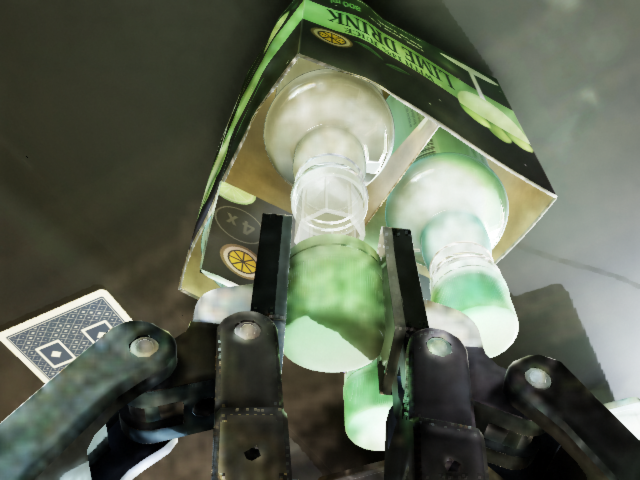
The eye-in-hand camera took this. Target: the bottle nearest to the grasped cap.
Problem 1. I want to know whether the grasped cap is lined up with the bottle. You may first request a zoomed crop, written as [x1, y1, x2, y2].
[140, 90, 480, 430]
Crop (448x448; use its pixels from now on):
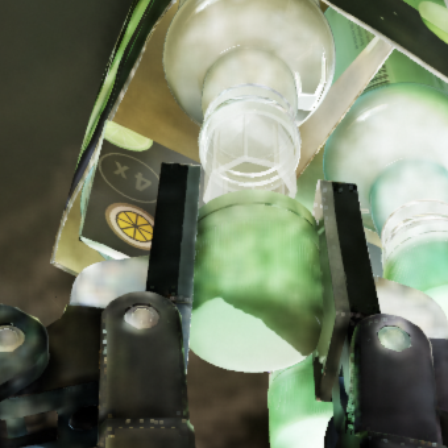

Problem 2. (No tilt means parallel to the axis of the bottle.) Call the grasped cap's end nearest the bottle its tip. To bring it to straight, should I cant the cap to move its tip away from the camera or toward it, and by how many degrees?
Tip away from the camera, 10°

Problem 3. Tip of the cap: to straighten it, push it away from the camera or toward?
Away

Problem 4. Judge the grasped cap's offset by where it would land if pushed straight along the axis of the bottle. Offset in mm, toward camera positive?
9.1 mm

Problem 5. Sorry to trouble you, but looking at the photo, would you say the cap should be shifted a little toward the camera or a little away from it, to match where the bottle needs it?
away

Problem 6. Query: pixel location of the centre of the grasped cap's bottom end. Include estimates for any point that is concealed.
x=253, y=235

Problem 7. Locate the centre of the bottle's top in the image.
x=249, y=195

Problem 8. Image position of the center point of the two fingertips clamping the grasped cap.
x=253, y=212

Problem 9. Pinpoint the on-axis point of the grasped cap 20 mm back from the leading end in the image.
x=252, y=320

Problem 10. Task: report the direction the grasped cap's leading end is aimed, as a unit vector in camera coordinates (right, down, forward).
[0.02, -0.71, 0.71]

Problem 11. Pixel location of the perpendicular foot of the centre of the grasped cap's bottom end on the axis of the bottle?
x=250, y=272

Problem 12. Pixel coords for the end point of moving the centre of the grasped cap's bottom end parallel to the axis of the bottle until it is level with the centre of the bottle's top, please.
x=252, y=160
